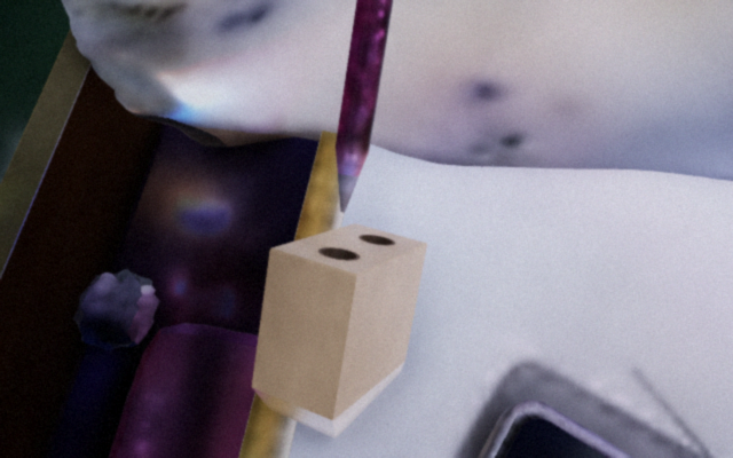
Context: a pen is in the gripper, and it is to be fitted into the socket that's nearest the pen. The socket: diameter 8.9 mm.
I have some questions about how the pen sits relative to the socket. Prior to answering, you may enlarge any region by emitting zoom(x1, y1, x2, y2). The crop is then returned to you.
zoom(220, 110, 430, 320)
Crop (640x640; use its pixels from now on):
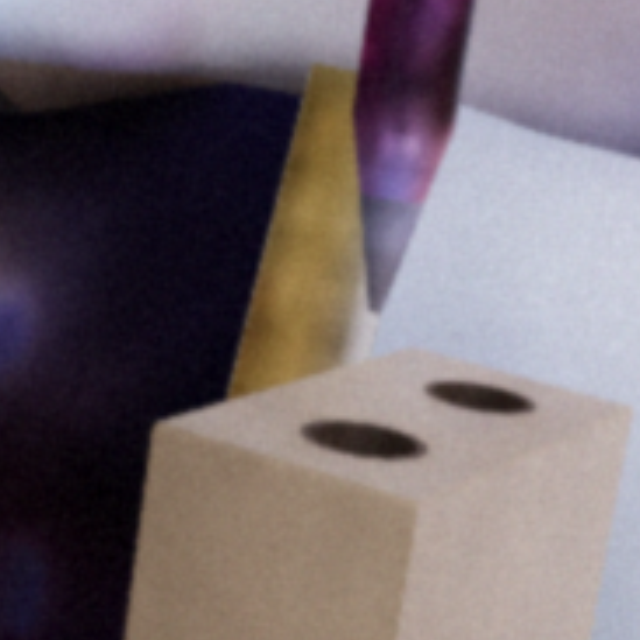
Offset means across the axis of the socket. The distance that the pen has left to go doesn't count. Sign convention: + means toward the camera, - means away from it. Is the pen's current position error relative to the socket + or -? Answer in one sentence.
The error is +.
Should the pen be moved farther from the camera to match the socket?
Yes
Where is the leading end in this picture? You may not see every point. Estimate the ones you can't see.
[374, 312]
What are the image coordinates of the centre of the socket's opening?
[364, 439]
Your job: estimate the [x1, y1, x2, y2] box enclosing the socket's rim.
[310, 423, 417, 456]
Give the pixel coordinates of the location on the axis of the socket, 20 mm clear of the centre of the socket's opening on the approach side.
[402, 197]
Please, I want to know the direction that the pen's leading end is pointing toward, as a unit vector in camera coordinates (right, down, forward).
[-0.15, 0.98, 0.13]
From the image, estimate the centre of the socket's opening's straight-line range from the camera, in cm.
16.6 cm
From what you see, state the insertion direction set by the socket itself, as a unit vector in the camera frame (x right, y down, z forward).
[-0.16, 0.96, 0.23]
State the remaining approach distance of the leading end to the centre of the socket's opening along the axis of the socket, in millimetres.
11 mm
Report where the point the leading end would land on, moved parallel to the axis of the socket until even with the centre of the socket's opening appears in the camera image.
[352, 450]
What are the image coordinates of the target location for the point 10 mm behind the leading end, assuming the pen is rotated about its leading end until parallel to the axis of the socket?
[394, 186]
